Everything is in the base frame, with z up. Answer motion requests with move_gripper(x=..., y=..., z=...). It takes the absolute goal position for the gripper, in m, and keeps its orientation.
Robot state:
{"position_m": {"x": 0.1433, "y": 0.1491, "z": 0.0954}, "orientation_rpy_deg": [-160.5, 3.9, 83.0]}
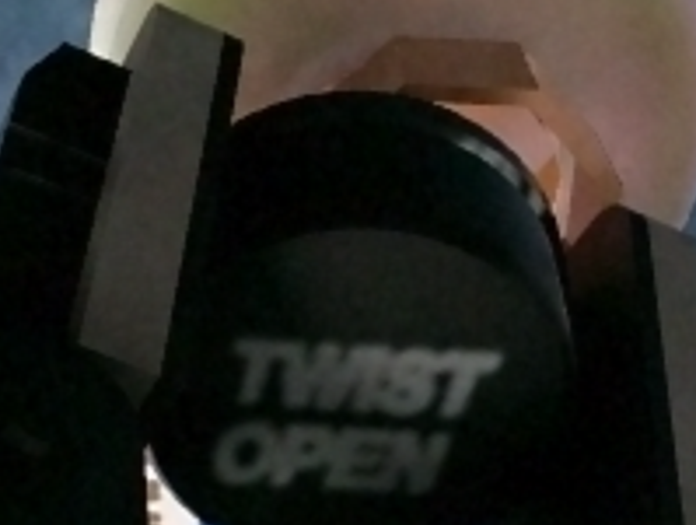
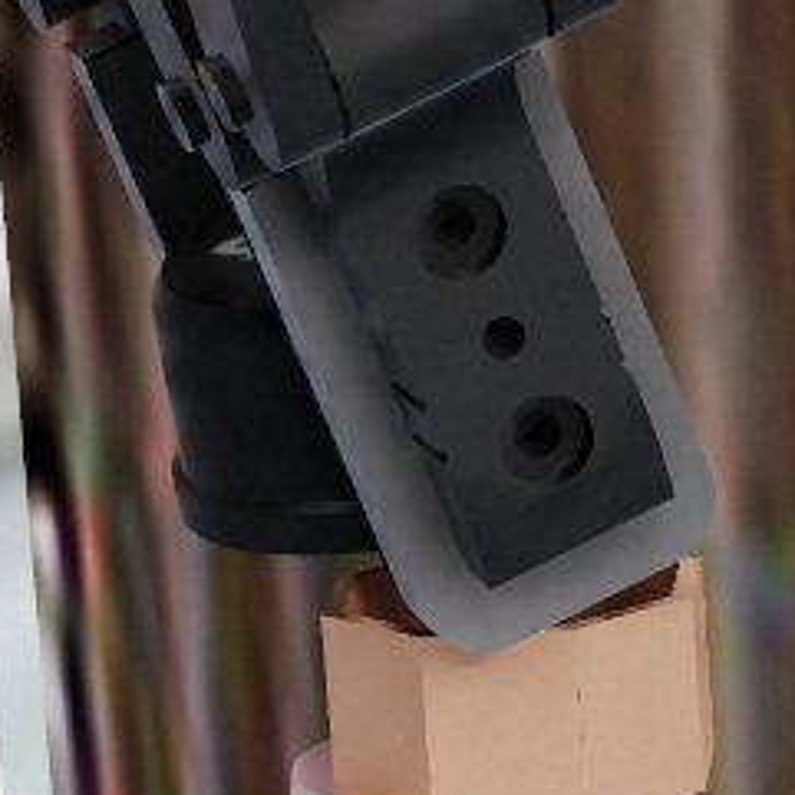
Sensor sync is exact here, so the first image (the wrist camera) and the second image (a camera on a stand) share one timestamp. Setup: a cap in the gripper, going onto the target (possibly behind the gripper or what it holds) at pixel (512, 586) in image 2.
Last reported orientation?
[-160.5, 3.9, 83.0]
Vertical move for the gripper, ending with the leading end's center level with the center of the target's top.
move_gripper(x=0.1433, y=0.1491, z=0.0879)
